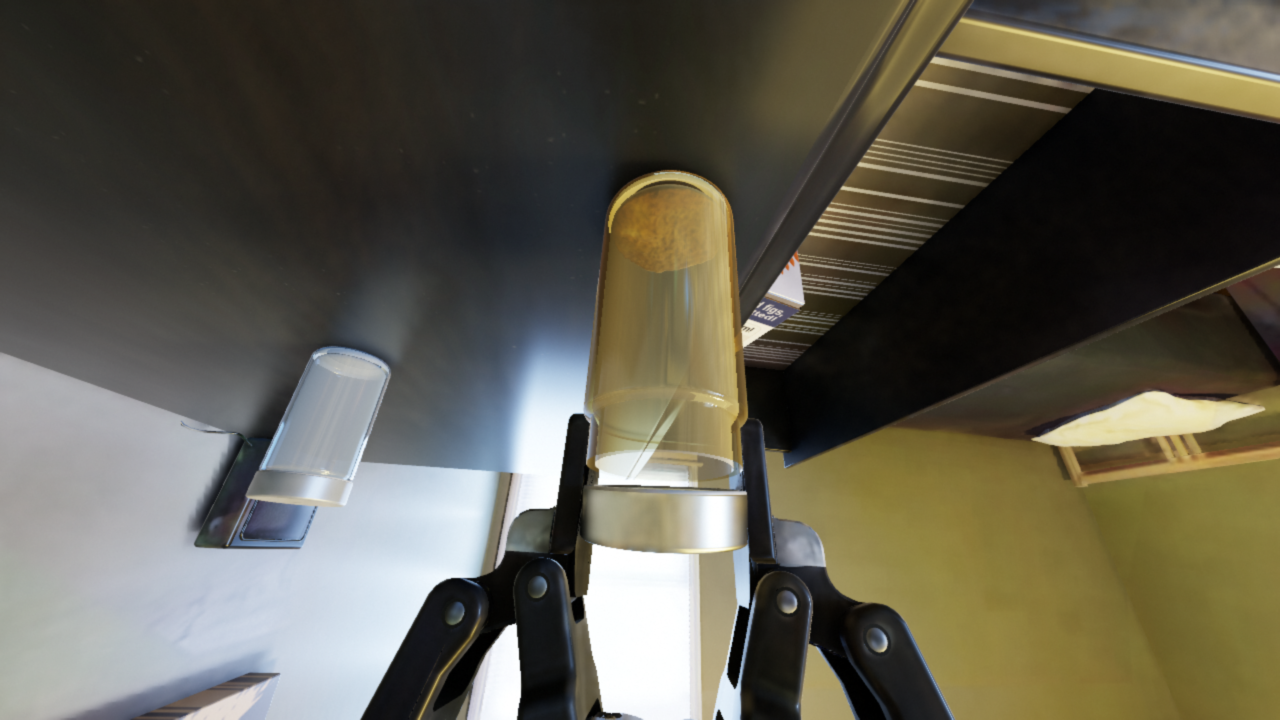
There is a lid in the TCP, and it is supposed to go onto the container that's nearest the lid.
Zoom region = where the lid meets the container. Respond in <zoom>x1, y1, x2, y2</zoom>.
<zoom>590, 350, 850, 610</zoom>
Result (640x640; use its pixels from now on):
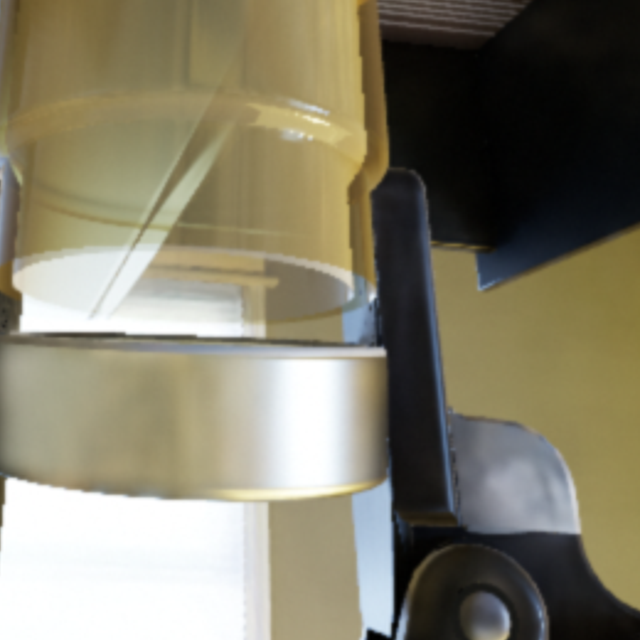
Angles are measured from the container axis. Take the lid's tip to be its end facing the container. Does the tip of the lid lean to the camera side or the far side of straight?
It leans to the camera side, by 10°.
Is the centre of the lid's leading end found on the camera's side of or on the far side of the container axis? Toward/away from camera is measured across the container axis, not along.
Far side
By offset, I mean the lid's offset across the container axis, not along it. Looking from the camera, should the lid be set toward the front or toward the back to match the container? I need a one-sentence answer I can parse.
It should be set toward the front.
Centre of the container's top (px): (182,185)
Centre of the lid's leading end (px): (182,338)
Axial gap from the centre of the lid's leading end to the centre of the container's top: 14.1 mm
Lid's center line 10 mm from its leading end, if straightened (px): (180,434)
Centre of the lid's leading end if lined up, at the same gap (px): (180,319)
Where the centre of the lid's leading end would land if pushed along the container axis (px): (184,214)
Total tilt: 10°
